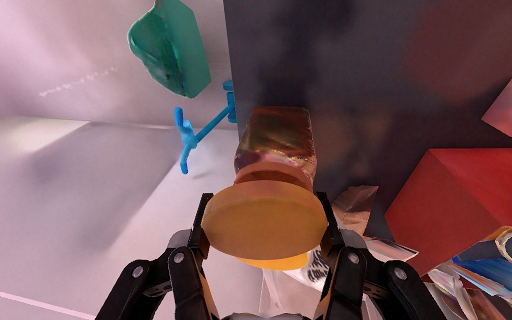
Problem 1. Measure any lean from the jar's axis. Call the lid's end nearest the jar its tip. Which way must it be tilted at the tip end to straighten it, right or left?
right
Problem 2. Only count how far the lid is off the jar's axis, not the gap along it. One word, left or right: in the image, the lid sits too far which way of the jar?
left
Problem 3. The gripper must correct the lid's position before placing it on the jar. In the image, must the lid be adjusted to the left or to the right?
To the right
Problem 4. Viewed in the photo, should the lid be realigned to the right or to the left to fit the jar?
Right
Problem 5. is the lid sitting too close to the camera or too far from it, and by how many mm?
too close to the camera, 22 mm
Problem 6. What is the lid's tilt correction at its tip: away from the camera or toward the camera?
The tip needs 2° toward the camera.
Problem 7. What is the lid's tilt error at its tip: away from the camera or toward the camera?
The tip is off by 2° away from the camera.
